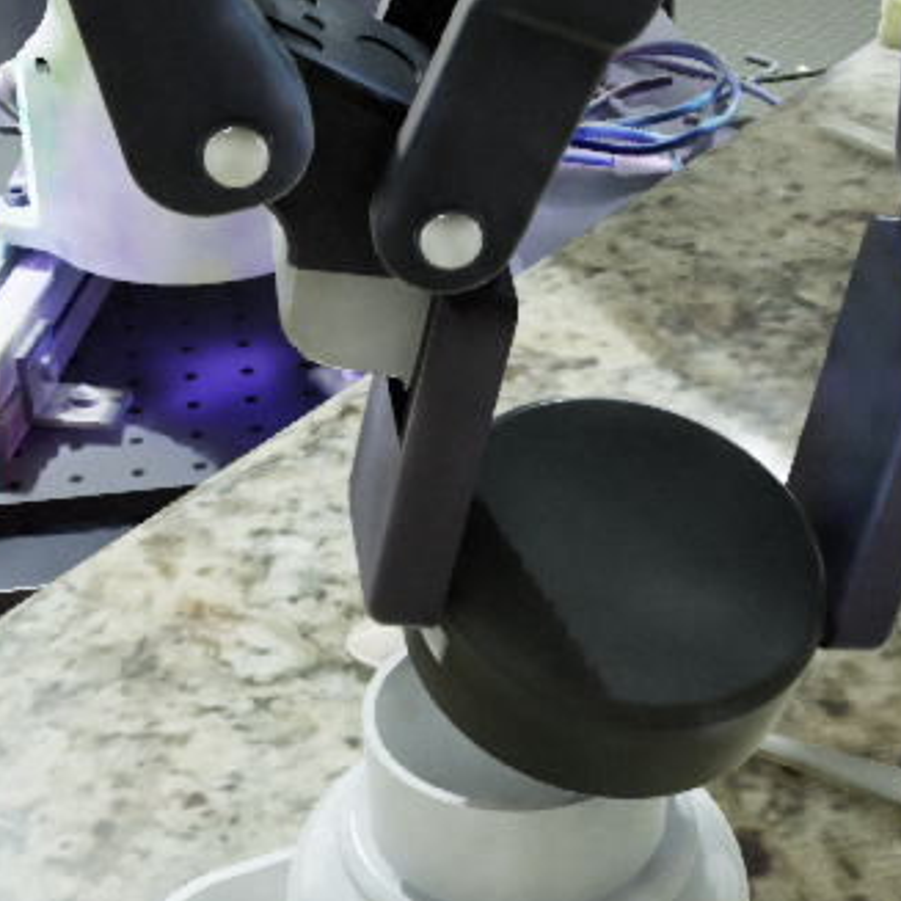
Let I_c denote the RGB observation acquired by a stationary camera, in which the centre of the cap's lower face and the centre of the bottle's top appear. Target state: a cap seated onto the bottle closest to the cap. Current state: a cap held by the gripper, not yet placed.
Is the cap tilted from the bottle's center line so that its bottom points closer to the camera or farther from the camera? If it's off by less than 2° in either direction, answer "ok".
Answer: farther

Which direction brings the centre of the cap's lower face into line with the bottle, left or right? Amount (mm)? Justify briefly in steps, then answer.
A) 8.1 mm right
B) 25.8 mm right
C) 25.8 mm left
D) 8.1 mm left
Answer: Bottom at (595, 631), bottle at (514, 708)
Gap along the axis ≈ 9.3 mm
Pushed straight on, it lands at (593, 703)
Its miss has a component of 79.2 px right
Scale that way ≈ 9.73 px/mm
Offset = 79.2 / 9.73 = 8.1 mm
=> D

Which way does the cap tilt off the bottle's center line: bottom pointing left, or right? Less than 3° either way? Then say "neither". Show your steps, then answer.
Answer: Bottom at (595, 631)
10 mm back along its center line: (619, 570)
If it were straight, that would be at (596, 549)
The difference has a component of 22.5 px right
At about 10.31 px/mm, that's 22.5 / 10.31 = 2.2 mm
Its back end leans asin(2.2 / 10) = 13° that way, so its bottom points left
=> left
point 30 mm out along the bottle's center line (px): (512, 462)
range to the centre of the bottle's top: 21.2 cm
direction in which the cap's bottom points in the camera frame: [-0.17, 0.63, 0.75]
